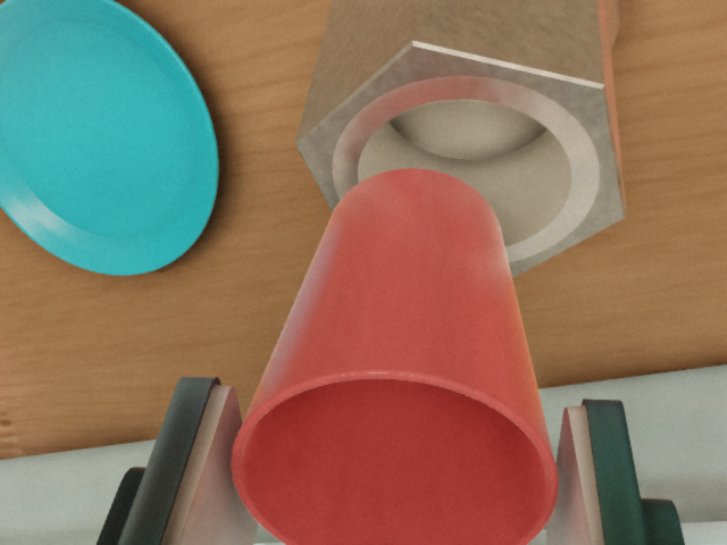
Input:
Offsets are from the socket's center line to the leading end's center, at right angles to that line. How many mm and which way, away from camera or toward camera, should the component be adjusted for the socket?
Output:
6 mm toward the camera.

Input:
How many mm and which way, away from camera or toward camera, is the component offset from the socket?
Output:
6 mm away from the camera.

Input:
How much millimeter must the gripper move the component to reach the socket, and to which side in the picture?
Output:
8 mm to the right

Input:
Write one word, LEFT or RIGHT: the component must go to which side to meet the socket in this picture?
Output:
RIGHT

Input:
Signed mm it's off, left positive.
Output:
8 mm

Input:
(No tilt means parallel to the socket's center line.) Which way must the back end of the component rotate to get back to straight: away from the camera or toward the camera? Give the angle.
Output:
Away from the camera, 13°

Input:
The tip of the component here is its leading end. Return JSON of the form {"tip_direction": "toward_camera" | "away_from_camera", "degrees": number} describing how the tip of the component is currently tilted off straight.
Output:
{"tip_direction": "away_from_camera", "degrees": 13}
